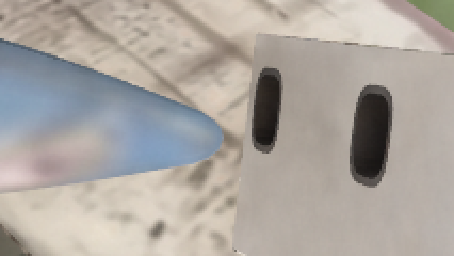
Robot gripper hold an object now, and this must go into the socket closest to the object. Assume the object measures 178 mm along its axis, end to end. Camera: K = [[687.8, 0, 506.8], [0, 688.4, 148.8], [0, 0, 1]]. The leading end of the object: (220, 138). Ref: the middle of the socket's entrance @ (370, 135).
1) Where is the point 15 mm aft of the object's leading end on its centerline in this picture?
(103, 127)
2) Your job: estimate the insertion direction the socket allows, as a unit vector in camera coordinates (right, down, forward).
[0.65, 0.03, 0.76]
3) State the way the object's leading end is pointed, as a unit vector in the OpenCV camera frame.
[0.63, 0.08, 0.77]
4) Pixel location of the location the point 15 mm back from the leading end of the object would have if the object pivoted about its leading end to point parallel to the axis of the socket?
(101, 133)
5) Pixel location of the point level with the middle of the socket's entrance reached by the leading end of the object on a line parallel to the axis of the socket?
(368, 145)
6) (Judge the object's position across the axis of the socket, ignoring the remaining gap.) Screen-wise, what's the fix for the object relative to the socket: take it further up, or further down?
Take it further up on the screen.
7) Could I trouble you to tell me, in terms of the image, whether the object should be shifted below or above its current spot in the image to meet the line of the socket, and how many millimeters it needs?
Above, 1.6 mm
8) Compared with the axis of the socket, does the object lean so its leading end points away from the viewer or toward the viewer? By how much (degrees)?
2 degrees away
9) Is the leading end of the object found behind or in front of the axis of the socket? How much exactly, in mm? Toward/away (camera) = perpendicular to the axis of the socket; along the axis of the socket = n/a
0.4 mm behind
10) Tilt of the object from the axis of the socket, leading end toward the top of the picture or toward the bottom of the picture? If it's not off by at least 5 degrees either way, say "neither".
neither
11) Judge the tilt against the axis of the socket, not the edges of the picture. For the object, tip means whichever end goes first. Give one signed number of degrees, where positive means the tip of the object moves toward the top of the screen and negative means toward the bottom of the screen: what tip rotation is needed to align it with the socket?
3
